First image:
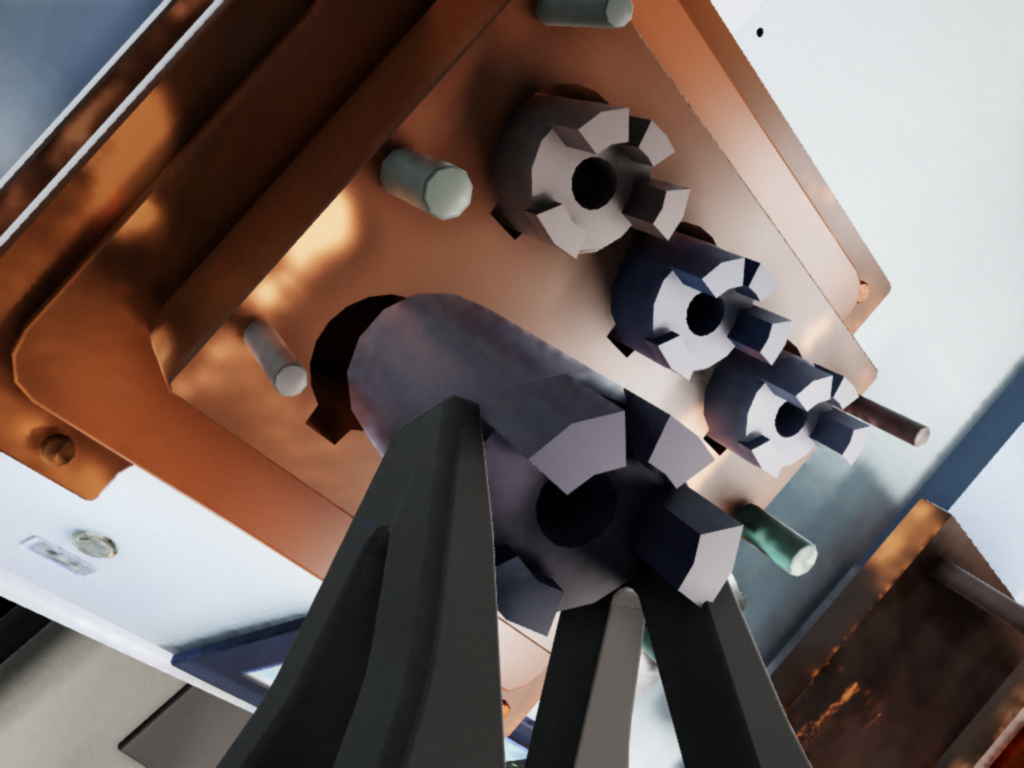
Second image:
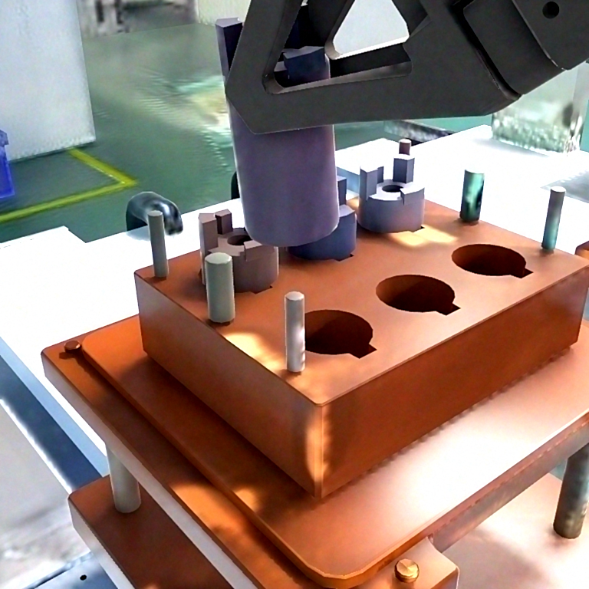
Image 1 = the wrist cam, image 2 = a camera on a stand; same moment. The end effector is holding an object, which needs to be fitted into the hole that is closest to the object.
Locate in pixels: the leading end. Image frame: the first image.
[434, 378]
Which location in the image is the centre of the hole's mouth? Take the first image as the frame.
[374, 372]
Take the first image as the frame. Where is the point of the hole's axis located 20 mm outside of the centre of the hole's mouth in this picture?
[408, 407]
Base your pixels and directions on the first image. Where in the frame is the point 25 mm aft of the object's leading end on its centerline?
[489, 427]
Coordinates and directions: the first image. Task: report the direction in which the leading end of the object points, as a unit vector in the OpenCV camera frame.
[-0.37, -0.28, 0.89]
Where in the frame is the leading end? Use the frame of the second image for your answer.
[292, 225]
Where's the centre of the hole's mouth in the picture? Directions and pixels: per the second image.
[334, 333]
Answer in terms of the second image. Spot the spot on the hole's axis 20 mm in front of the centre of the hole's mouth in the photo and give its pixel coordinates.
[335, 281]
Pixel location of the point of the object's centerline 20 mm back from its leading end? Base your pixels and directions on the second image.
[286, 165]
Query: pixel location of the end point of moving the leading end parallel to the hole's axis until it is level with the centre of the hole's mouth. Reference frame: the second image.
[294, 335]
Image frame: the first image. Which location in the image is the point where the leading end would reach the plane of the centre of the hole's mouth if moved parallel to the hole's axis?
[359, 309]
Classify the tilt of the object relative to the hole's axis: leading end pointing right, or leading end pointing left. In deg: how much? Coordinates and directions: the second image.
Right, 5°
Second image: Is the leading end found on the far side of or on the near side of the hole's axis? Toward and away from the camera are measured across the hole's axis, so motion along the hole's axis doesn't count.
Near side
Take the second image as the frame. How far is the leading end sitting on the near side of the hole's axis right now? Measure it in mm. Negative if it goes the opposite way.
1.6
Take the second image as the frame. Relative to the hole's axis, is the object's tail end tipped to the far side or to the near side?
Near side
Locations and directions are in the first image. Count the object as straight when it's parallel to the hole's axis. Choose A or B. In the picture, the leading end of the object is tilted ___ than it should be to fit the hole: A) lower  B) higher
A
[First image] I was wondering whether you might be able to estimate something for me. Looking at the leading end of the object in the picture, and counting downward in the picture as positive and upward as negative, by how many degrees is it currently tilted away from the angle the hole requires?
+4°
